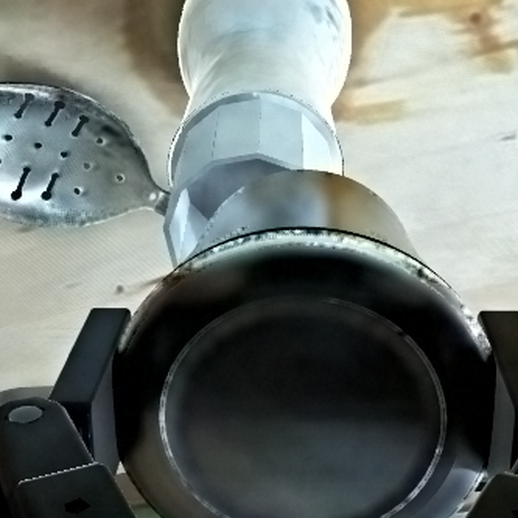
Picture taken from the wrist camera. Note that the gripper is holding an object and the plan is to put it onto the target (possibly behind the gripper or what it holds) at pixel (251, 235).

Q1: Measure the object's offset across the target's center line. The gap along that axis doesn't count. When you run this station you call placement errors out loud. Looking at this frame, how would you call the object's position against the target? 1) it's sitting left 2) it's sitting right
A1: 2

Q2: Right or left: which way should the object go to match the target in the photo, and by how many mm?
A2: Left, 12.0 mm

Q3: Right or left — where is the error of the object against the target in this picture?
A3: Right

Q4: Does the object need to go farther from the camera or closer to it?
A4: Farther from the camera, by 1.8 mm.

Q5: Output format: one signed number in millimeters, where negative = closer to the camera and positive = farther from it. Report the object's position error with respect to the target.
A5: -1.8

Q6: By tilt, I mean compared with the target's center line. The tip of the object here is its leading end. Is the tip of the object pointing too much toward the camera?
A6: No

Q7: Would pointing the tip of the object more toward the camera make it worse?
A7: No

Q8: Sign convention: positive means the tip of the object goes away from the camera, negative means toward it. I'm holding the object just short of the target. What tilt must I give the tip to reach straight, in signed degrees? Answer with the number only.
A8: -6
